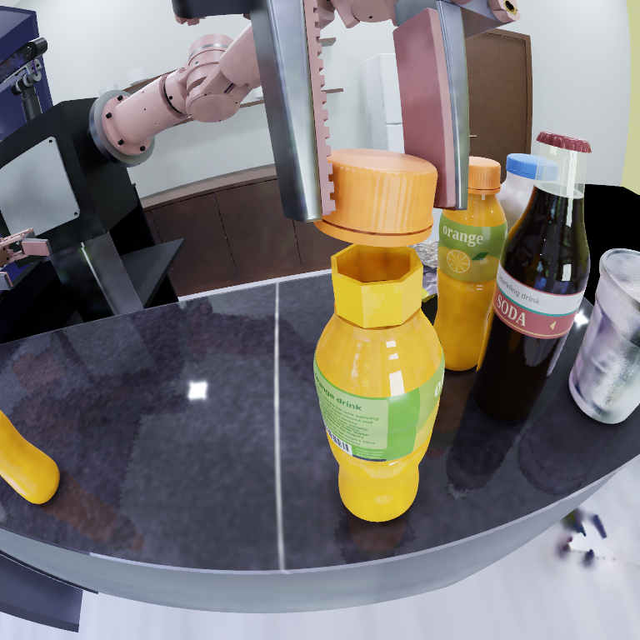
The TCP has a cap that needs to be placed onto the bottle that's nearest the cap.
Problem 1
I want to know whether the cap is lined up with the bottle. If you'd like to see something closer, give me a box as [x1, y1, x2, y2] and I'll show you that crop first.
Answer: [270, 110, 500, 340]
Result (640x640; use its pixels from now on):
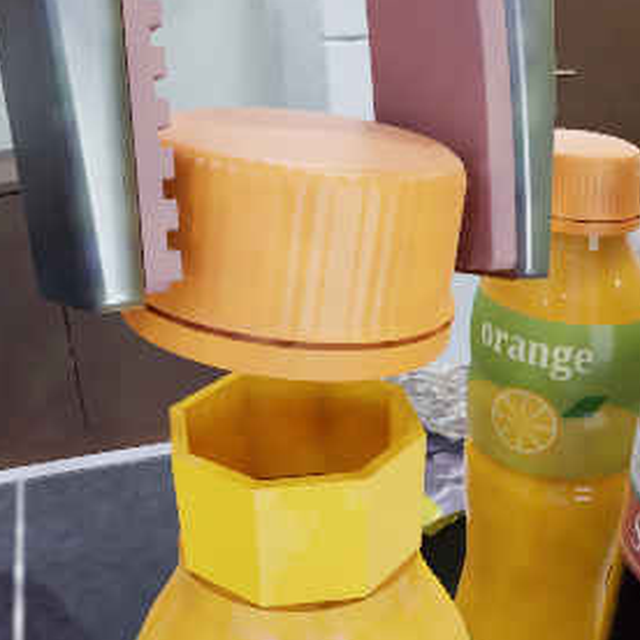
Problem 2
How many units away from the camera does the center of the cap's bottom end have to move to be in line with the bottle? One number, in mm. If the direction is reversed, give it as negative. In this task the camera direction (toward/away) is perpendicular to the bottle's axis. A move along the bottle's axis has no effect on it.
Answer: -2
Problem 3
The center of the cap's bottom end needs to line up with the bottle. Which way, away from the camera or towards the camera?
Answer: Towards
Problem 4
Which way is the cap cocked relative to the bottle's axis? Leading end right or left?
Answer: Left
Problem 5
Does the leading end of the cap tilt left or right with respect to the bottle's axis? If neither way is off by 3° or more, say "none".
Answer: Left
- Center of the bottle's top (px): (293, 418)
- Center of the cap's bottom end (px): (285, 308)
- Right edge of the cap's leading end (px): (447, 326)
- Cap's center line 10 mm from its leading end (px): (294, 210)
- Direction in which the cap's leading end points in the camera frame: [-0.02, 0.78, 0.63]
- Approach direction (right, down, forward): [0.13, 0.78, 0.61]
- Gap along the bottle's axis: 11 mm
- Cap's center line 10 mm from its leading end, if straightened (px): (278, 210)
